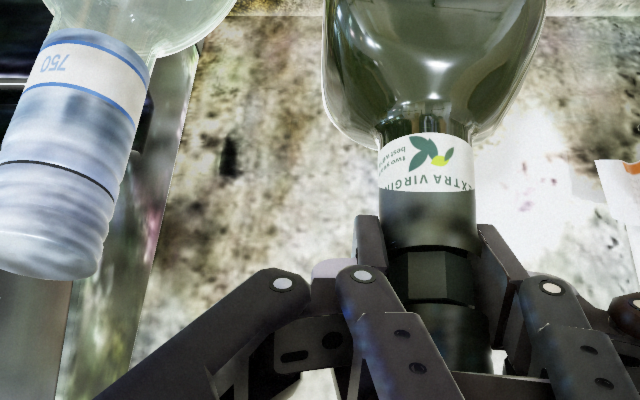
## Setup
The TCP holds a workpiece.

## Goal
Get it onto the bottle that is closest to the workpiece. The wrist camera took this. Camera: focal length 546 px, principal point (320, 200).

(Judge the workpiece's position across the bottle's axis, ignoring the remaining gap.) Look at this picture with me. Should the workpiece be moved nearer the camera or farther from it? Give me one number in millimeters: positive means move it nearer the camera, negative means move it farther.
-3 mm

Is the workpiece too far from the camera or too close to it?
Too close to the camera, by 3 mm.
